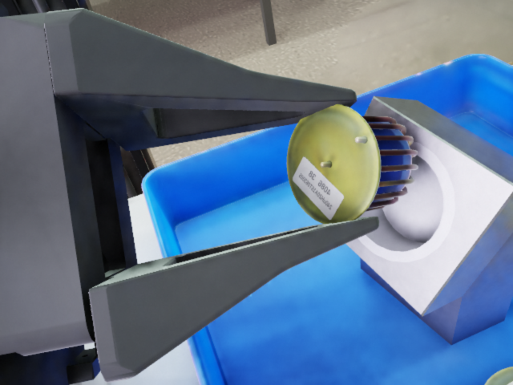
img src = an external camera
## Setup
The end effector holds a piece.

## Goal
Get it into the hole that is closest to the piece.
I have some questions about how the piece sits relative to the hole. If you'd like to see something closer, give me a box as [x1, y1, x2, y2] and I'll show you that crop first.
[200, 10, 500, 310]
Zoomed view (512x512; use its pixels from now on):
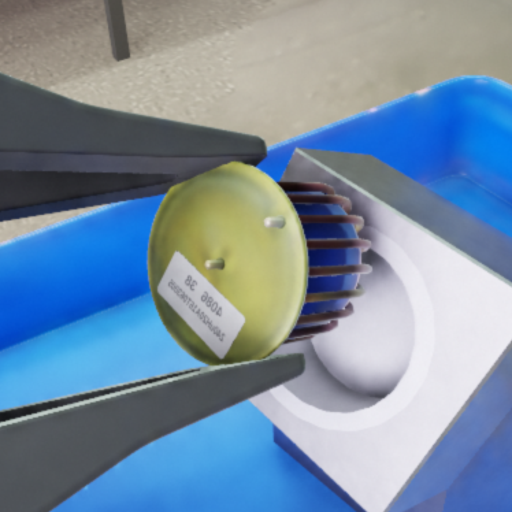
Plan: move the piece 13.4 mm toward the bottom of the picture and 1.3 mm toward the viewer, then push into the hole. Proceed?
Yes. It's already straight, so go ahead.
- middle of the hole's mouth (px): [329, 325]
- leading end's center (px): [309, 258]
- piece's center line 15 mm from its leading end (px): [259, 262]
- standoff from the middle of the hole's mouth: 2.3 mm
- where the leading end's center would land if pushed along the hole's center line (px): [315, 258]
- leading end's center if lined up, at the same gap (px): [322, 326]
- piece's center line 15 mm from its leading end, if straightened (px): [261, 261]
